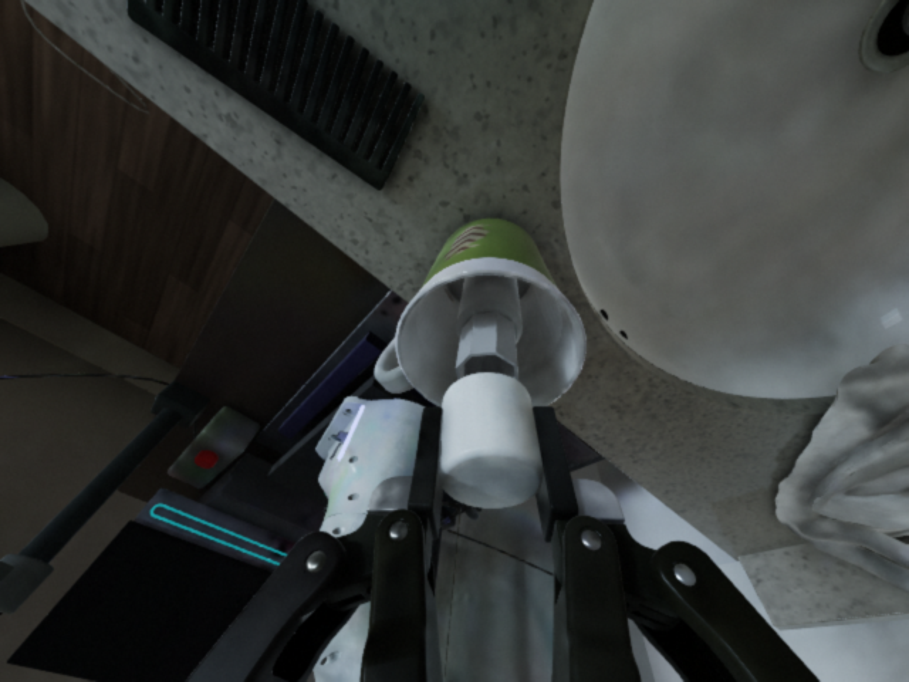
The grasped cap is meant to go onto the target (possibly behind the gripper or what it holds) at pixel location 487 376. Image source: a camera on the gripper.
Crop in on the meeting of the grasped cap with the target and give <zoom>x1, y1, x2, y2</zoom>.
<zoom>350, 280, 560, 490</zoom>
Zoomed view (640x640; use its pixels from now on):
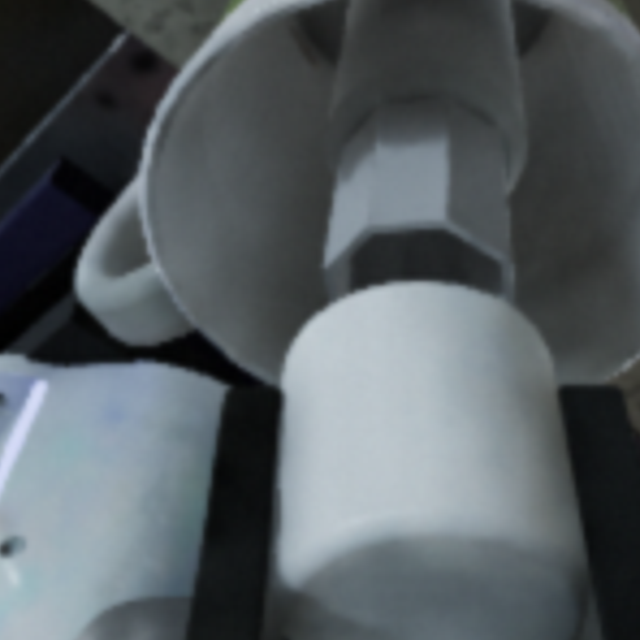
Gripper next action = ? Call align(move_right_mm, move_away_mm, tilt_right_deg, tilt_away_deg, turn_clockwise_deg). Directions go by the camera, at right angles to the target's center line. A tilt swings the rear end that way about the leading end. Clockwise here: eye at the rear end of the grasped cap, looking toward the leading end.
align(0.0, 2.9, -4, 0, 0)
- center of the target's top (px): (419, 294)
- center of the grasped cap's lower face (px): (416, 372)
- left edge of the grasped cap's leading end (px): (285, 371)
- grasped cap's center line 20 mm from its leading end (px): (423, 503)
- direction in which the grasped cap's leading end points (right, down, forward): [0.04, -0.59, 0.80]
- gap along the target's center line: 18 mm
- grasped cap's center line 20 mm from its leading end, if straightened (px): (410, 503)
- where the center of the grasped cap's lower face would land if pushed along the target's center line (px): (419, 279)
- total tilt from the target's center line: 4°
